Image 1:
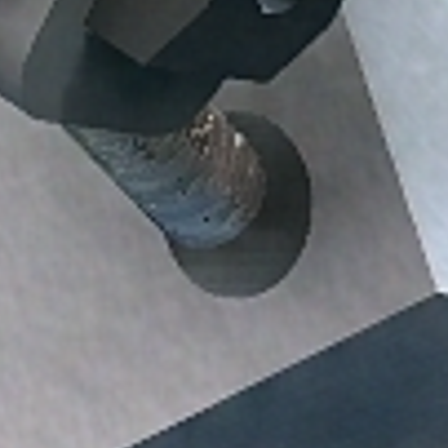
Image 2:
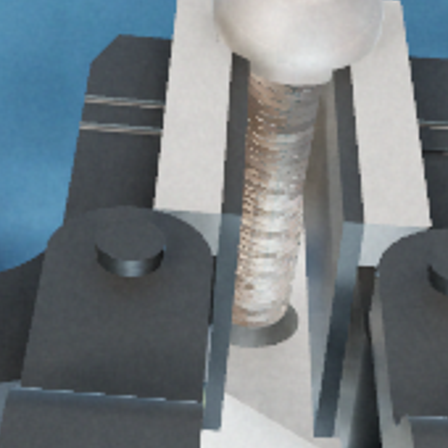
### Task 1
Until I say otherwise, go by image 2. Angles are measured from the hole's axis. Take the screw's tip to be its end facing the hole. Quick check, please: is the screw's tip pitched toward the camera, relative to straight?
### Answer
No

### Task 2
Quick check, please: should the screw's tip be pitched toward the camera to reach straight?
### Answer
Yes

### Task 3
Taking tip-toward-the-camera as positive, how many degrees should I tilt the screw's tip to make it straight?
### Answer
25 degrees

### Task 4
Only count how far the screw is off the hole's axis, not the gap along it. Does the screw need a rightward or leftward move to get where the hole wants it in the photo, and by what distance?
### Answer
Leftward, 0.7 mm
